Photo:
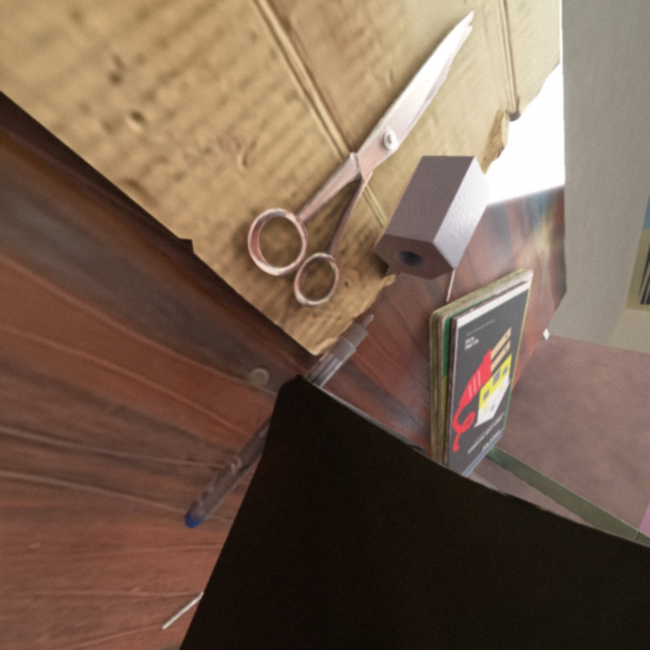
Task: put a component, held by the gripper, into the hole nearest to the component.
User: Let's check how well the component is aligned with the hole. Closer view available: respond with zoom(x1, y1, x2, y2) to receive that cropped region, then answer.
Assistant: zoom(250, 210, 440, 400)
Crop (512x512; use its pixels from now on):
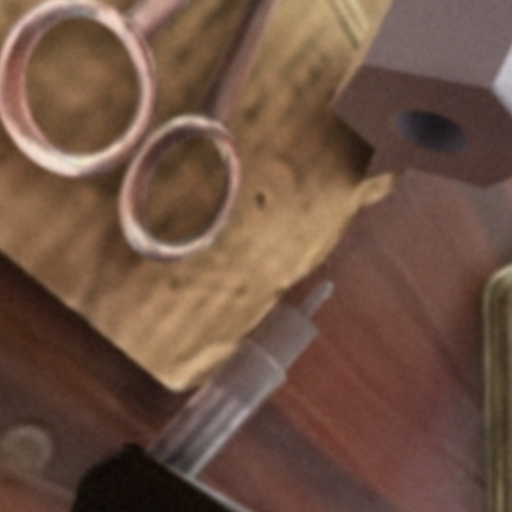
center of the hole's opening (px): (430, 132)
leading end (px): (329, 282)
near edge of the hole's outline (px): (439, 115)
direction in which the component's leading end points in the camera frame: [0.67, -0.74, 0.07]
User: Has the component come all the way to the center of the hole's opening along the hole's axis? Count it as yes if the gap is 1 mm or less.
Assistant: no
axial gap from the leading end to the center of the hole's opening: 30.4 mm
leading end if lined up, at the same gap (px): (351, 293)
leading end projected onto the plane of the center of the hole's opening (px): (408, 123)
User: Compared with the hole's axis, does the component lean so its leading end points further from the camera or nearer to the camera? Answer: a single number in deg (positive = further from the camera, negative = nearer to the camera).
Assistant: 5
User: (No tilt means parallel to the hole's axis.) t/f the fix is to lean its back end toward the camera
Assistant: false
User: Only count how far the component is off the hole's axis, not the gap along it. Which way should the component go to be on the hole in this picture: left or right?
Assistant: right
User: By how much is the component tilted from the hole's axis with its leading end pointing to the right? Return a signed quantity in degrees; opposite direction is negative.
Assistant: 15
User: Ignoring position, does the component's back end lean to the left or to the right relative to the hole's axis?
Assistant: left
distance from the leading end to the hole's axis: 4.0 mm
